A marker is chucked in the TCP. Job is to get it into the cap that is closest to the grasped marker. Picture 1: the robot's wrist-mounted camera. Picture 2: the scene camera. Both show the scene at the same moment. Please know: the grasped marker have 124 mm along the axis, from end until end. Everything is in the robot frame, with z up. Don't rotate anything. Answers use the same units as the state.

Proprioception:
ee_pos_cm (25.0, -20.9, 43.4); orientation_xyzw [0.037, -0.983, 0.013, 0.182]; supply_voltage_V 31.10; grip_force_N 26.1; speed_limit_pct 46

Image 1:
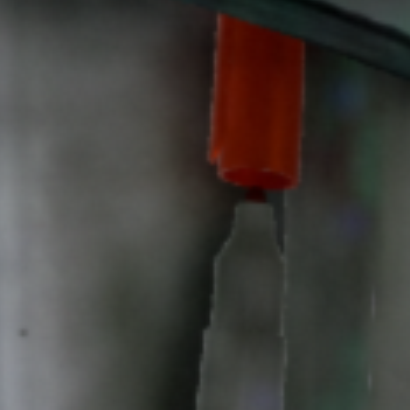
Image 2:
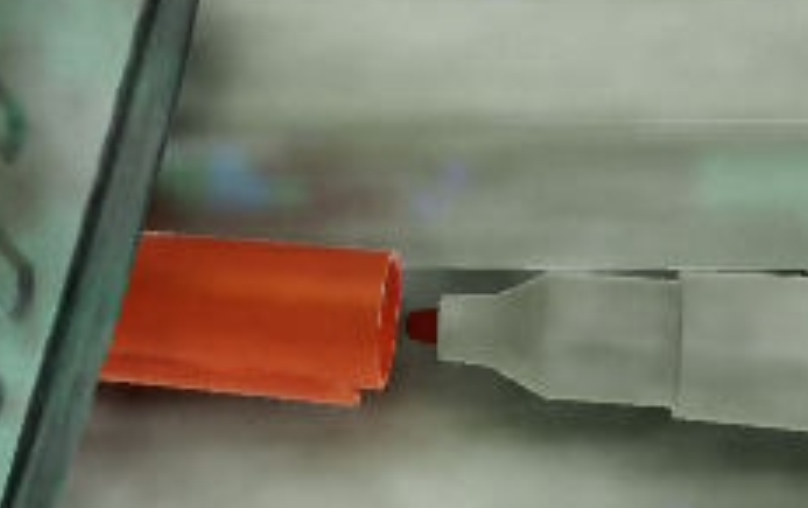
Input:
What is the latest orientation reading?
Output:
[0.037, -0.983, 0.013, 0.182]
